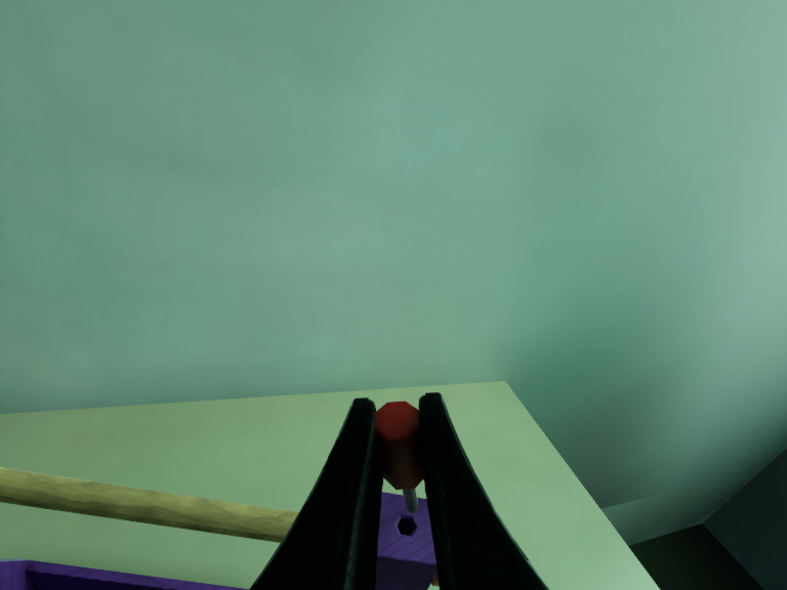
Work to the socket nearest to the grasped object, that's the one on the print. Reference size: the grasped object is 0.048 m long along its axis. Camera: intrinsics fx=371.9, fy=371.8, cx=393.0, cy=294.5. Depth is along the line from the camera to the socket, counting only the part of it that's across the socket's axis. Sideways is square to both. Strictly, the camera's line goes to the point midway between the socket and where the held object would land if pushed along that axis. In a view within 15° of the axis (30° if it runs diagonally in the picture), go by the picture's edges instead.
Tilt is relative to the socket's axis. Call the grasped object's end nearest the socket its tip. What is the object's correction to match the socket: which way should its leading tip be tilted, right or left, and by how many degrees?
Left, 16.0 degrees
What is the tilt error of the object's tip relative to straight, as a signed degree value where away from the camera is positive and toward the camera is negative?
+11.9°
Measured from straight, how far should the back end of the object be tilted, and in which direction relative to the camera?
11.9°, away from the camera
